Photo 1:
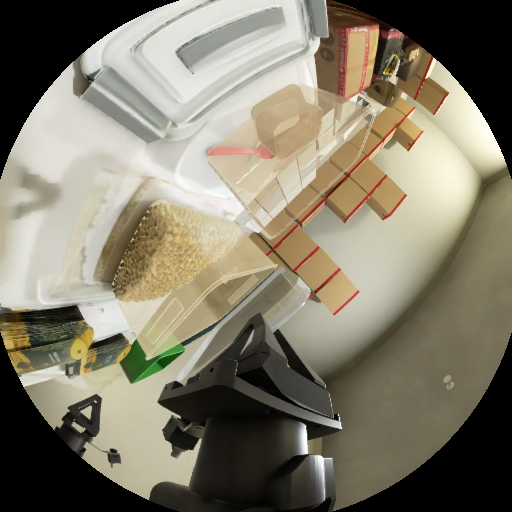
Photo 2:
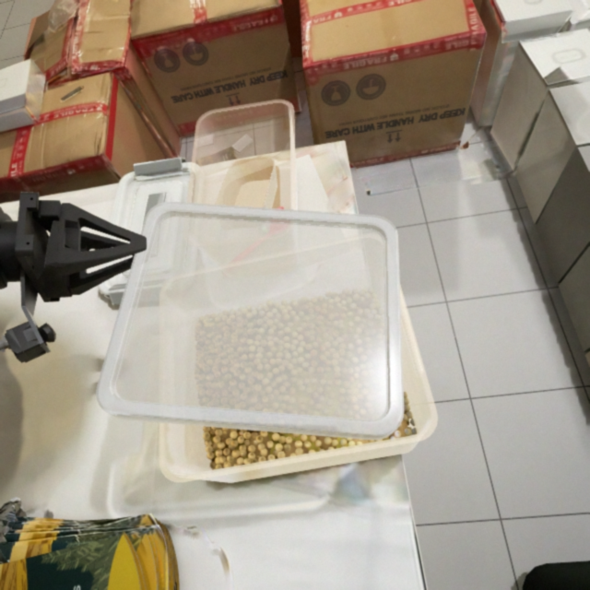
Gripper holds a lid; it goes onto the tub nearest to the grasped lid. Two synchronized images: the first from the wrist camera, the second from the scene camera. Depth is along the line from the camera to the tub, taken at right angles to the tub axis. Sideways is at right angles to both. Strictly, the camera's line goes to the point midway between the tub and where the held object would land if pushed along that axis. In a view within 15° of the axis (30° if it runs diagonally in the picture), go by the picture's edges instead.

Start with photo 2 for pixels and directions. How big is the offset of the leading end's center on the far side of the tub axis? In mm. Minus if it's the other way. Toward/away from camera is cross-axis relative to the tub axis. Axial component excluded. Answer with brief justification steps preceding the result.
Photo 2: leading end at x=261, y=311, tub at x=281, y=346
Photo 1: leading end at x=237, y=315, tub at x=220, y=309
Let g be the gap along the axis, d the offset away from photo 2's camera, and s the offset to the right in photo 2
s ≈ 1.3 mm
In photo 2 it looks 38.3 mm out along the axis: 0.39 g + 0.92 d = 38.3
In photo 1 it looks 25.3 mm out along the axis: 0.99 g - 0.11 d + 0.07 s = 25.3
Solving: g = 28.7 mm, d = 29.4 mm
=> +29.4
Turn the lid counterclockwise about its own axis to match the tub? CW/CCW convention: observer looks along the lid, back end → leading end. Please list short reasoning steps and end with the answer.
Across its leading end, its midline runs from x=129, y=301 to x=396, y=321
Matched to the tub, that would run from x=124, y=328 to x=393, y=295
So it's rolled about 13° clockwise
=> Yes
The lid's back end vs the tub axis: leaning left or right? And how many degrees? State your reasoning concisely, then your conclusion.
Leading end at x=261, y=311
10 mm back along its center line: x=261, y=307
If it were straight, that would be at x=259, y=307
The difference has a component of 1.8 px right
At about 1.06 px/mm, that's 1.8 / 1.06 = 1.7 mm
Its back end leans asin(1.7 / 10) = 10° that way, so its leading end points left
=> Right, 10°
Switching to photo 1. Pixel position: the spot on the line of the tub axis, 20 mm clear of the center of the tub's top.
x=227, y=318
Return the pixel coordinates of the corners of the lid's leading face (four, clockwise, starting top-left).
x=215, y=326, x=281, y=265, x=302, y=278, x=162, y=392
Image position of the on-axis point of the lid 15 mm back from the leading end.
x=244, y=321
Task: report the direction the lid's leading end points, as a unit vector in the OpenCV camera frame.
[-0.69, -0.72, 0.05]
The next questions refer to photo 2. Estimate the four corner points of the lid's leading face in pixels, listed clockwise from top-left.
x=154, y=210, x=394, y=226, x=400, y=442, x=96, y=417
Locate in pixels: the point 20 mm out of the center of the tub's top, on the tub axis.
x=277, y=339
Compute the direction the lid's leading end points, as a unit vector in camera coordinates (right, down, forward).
[-0.01, 0.45, 0.89]
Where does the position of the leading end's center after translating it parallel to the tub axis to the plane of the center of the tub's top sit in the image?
x=268, y=322
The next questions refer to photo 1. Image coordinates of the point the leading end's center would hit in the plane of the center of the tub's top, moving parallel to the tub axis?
x=226, y=301
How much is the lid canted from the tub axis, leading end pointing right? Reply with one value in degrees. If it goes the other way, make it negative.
-5
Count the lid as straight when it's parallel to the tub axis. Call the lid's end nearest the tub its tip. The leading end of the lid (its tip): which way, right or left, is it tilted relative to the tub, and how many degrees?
Left, 5°
